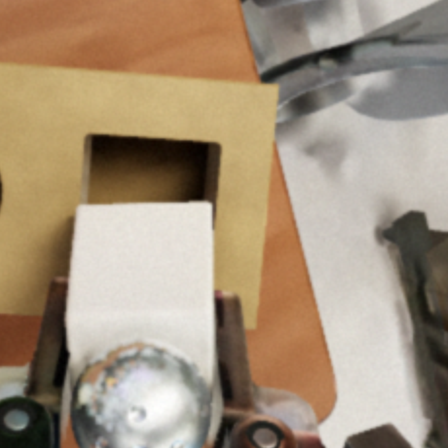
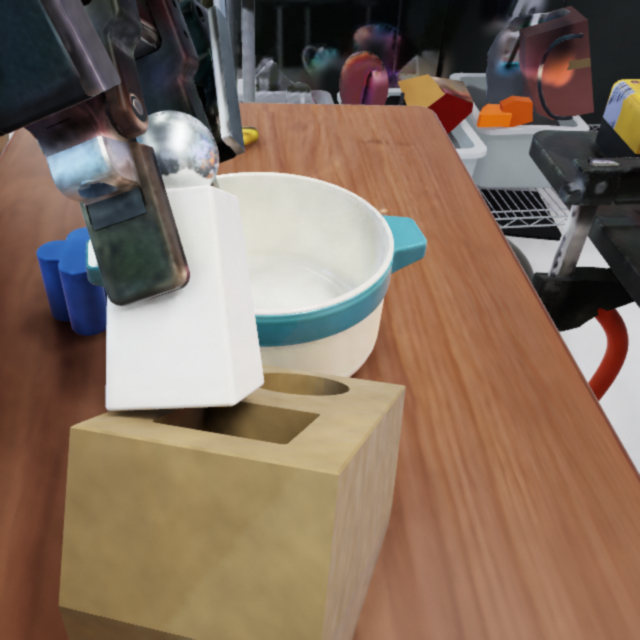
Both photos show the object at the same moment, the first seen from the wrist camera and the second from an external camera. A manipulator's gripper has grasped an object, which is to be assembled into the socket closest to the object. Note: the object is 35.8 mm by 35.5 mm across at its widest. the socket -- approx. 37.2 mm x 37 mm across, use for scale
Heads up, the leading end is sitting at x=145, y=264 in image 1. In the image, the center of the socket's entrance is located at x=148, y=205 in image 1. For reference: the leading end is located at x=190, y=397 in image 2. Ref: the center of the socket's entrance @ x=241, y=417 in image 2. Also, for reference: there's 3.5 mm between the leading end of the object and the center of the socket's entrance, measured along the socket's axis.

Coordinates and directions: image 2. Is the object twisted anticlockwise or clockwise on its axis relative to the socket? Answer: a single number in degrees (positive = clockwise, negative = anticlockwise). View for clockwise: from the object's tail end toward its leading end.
-6
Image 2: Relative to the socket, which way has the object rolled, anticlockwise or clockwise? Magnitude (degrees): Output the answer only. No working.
Anticlockwise, 6 degrees
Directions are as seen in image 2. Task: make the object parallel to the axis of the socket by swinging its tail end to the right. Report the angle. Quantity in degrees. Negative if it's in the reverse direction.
9
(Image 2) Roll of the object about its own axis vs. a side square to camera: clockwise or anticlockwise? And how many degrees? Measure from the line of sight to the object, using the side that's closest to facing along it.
Clockwise, 19 degrees
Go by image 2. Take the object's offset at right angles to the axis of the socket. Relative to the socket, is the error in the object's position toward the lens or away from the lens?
Away from the lens
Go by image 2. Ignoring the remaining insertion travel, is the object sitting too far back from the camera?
Yes.
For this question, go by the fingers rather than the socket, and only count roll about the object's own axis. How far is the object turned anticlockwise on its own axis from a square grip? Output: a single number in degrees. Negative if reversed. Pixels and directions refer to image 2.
7
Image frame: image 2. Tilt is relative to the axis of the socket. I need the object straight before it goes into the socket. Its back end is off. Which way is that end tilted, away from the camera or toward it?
Away from the camera.
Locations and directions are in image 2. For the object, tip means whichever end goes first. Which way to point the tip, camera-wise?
Away from the camera.
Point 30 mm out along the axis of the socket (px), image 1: x=150, y=225
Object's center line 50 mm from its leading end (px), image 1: x=143, y=361
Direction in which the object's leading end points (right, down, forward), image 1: [-0.02, -0.28, 0.96]
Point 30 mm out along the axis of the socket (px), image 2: x=251, y=311
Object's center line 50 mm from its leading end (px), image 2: x=176, y=220
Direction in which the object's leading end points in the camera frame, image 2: [0.07, 1.00, 0.06]
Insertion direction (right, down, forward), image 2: [-0.10, 0.99, 0.11]
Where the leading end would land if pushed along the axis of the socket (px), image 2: x=189, y=409
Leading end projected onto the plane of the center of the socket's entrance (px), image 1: x=145, y=261
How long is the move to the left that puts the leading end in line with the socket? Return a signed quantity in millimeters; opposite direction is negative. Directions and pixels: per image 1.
-0.8
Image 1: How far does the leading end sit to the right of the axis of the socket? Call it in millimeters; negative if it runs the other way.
-0.8
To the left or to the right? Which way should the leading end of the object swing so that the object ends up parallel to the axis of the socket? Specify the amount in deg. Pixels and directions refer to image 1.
Left, 1 degree
